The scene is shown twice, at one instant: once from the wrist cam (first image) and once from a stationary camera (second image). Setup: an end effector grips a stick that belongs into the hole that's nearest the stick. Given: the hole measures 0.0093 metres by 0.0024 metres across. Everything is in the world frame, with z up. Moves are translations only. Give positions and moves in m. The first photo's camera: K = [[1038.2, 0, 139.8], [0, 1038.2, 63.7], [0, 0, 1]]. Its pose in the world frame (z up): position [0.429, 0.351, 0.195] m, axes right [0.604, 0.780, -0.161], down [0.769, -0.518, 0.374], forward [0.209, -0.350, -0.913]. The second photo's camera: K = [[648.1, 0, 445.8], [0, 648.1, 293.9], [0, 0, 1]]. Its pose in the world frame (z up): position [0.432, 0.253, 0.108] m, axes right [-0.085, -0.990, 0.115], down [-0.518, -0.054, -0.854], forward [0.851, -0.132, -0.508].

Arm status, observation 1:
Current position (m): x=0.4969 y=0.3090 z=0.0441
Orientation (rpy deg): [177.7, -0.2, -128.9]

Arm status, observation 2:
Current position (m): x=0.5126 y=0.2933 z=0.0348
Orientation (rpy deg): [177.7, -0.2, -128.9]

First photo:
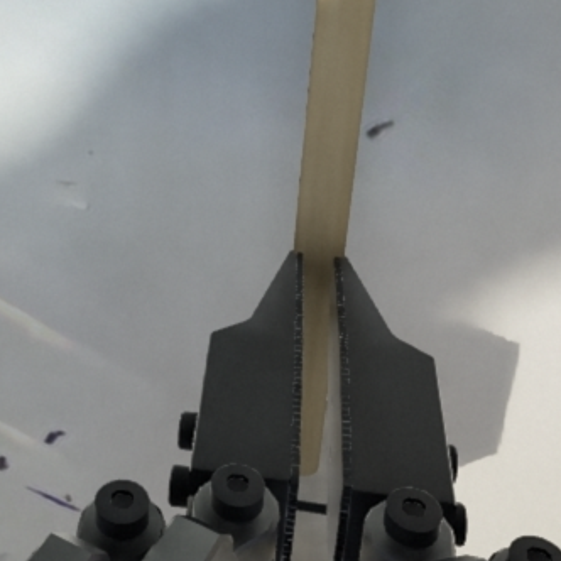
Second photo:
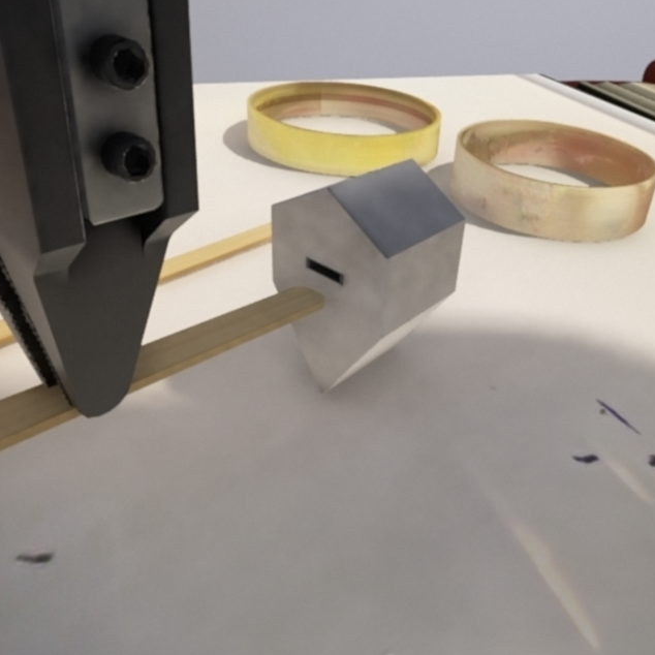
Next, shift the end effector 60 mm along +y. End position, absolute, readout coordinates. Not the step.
x=0.5126 y=0.3533 z=0.0348

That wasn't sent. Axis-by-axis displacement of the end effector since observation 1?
x=0.0157 y=-0.0157 z=-0.0093

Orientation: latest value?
[177.7, -0.2, -128.9]

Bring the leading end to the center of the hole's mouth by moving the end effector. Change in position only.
x=0.0091 y=-0.0012 z=0.0007
